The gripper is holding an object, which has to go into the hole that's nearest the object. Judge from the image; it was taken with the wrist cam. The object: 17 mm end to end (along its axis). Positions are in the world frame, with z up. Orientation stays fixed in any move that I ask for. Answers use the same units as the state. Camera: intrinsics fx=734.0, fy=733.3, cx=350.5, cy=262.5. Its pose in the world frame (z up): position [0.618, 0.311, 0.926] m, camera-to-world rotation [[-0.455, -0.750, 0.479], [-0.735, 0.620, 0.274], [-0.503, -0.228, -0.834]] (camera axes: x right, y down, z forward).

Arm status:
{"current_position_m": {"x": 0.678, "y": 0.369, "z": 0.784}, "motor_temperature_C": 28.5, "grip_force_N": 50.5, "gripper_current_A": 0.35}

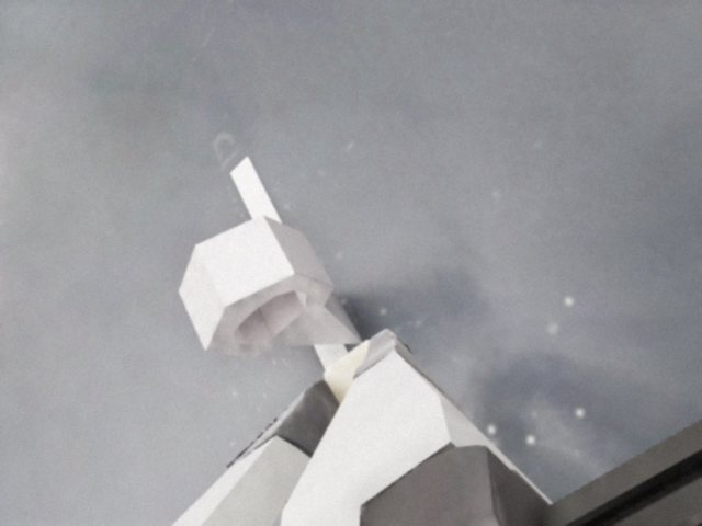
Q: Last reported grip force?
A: 50.5 N
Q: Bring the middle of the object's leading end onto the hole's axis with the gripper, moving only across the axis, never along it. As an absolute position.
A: {"x": 0.678, "y": 0.379, "z": 0.791}
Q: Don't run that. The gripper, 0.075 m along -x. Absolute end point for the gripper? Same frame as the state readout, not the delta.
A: {"x": 0.603, "y": 0.369, "z": 0.784}
